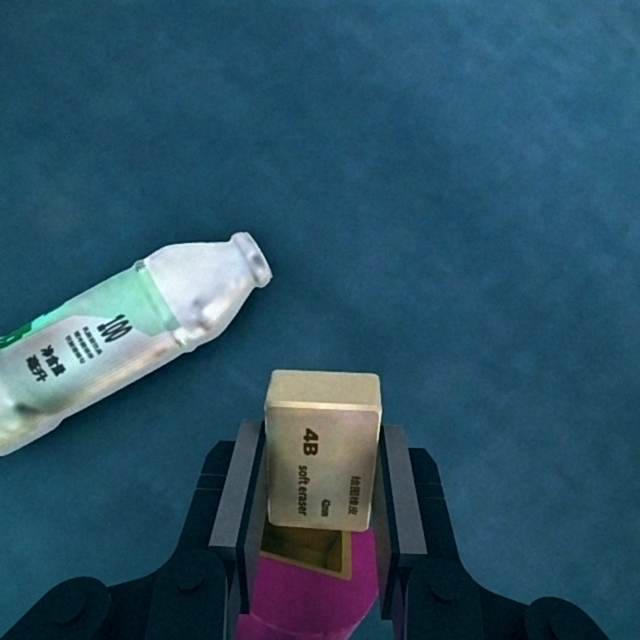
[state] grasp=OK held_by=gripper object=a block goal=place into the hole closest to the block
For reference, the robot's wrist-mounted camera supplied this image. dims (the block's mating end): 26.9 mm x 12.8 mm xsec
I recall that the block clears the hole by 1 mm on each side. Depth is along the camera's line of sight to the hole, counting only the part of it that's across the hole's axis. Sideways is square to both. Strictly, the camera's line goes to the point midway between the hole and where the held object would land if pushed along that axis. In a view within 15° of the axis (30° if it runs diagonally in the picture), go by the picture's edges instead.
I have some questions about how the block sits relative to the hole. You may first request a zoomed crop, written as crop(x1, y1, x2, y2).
crop(170, 250, 520, 600)
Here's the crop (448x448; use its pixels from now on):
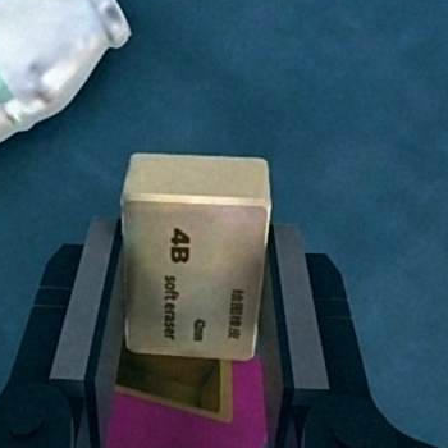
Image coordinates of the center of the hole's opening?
x=164, y=369
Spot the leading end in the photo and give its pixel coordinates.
x=191, y=334
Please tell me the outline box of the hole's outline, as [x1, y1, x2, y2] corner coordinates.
[100, 326, 220, 414]
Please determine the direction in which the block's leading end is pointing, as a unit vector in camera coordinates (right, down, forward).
[-0.01, 0.86, 0.51]
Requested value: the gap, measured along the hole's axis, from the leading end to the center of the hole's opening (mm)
18.9
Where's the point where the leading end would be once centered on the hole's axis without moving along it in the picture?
x=192, y=317
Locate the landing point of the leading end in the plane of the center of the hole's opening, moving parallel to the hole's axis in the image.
x=162, y=386
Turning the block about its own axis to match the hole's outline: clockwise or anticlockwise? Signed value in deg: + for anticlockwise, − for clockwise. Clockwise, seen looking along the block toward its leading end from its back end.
0
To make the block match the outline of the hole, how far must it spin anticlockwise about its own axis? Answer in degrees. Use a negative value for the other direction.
0
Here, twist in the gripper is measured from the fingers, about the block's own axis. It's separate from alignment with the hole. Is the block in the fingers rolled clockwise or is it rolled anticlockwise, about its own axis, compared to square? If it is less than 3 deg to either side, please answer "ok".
ok
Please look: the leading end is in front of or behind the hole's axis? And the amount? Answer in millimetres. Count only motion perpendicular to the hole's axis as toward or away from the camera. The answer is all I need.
4.3 mm in front
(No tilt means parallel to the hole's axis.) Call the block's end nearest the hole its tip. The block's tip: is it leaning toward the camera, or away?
away
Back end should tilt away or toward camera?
away
